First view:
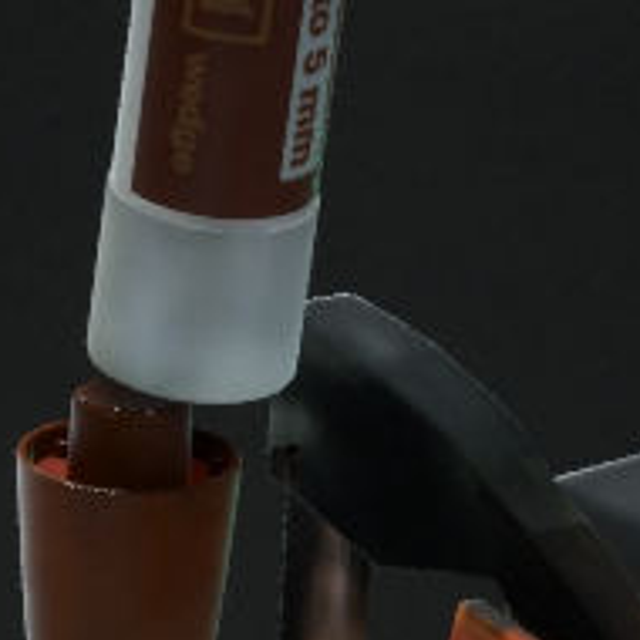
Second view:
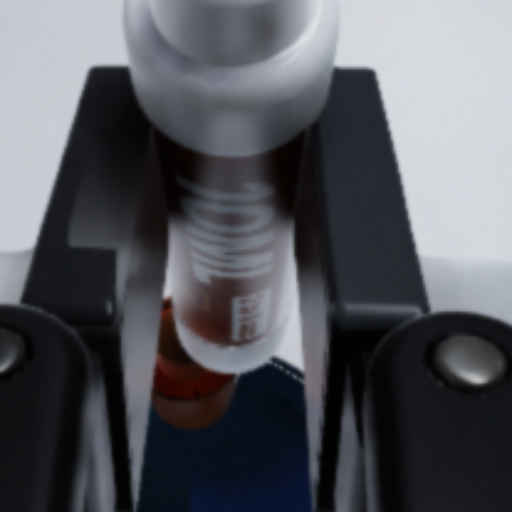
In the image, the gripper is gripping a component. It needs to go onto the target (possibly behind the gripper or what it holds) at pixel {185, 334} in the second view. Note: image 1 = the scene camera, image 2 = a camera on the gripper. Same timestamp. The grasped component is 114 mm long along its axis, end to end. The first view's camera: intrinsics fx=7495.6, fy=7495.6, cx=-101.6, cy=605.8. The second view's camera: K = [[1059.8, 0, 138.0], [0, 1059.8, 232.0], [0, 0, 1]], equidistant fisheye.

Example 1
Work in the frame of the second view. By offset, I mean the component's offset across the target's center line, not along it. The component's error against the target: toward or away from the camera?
Away

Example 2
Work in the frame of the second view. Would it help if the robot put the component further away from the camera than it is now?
No

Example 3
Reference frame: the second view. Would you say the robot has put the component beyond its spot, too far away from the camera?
Yes

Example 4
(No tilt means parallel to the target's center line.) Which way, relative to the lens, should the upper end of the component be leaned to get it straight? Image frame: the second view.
Away from the lens

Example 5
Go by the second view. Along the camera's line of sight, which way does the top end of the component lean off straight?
Toward the camera

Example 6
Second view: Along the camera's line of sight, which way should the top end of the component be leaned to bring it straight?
Away from the camera

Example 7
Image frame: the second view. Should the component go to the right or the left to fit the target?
It should go to the left.

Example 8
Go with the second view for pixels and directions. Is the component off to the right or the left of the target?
It's off to the right.

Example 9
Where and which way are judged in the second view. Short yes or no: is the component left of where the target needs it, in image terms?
No
